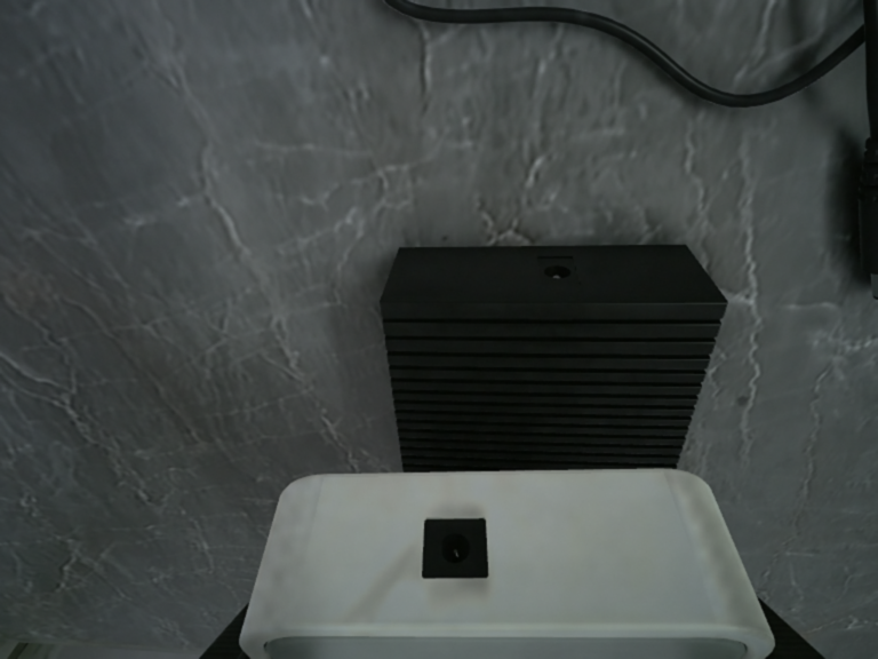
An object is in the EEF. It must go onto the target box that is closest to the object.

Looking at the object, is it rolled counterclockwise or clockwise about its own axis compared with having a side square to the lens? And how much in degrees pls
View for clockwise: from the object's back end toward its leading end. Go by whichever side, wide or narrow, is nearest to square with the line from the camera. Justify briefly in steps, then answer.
Across its leading end, its midline runs from (334,596) to (650,595)
Square to the camera, that would run from (335,597) to (650,594)
So it's rolled about 1° clockwise
So: clockwise, 1°
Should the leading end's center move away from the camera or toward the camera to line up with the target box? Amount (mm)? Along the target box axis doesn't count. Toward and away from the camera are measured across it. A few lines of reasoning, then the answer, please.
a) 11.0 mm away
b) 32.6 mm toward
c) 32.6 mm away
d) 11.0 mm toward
Leading end at (489,596), target box at (530,525)
Gap along the axis ≈ 25.6 mm
Pushed straight on, it lands at (490,498)
Its miss has a component of 26.0 px toward the camera
Scale that way ≈ 2.37 px/mm
Offset = 26.0 / 2.37 = 11.0 mm
So: a
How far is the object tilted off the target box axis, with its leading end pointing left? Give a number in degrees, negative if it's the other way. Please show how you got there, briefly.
Leading end at (489,596)
10 mm back along its center line: (491,647)
If it were straight, that would be at (488,645)
The difference has a component of 2.6 px right
At about 4.93 px/mm, that's 2.6 / 4.93 = 0.5 mm
Its back end leans asin(0.5 / 10) = 3° that way, so its leading end points left
So: 3
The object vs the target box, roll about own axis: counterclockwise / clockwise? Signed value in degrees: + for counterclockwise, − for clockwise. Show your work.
Across its leading end, its midline runs from (334,596) to (650,595)
Matched to the target box, that would run from (334,596) to (649,596)
So it's rolled about 0°
So: 0
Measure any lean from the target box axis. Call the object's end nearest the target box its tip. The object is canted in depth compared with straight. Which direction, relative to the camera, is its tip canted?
Toward the camera
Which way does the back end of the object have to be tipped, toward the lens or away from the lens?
Toward the lens
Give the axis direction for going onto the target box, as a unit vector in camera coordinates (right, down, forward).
[0.09, -0.56, 0.82]
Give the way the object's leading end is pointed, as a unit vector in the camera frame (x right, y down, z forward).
[0.02, -0.67, 0.74]
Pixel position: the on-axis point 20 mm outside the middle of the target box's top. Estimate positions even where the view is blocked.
(535,599)
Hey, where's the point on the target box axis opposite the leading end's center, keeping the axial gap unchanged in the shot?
(537,623)
